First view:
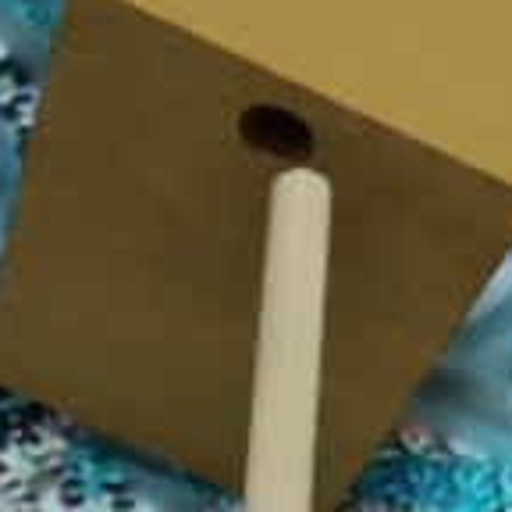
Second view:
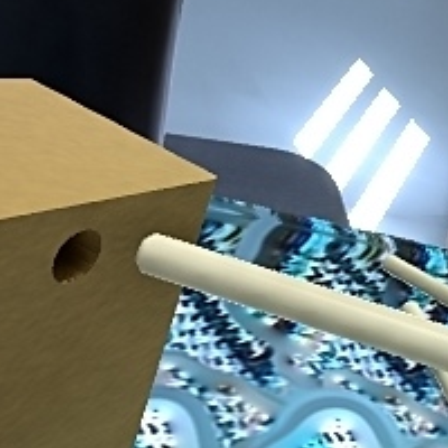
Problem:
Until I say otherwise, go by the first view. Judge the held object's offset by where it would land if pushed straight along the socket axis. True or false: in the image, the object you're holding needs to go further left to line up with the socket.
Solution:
True
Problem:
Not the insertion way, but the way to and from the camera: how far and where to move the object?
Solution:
3.2 mm farther from the camera
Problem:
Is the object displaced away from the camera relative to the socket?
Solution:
No
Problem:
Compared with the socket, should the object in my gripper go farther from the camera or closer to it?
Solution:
It should go farther from the camera.
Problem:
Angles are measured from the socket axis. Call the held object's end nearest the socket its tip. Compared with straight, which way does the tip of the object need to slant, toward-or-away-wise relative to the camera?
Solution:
Toward the camera
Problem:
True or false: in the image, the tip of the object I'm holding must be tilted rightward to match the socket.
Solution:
True
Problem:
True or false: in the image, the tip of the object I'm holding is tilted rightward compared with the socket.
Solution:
False
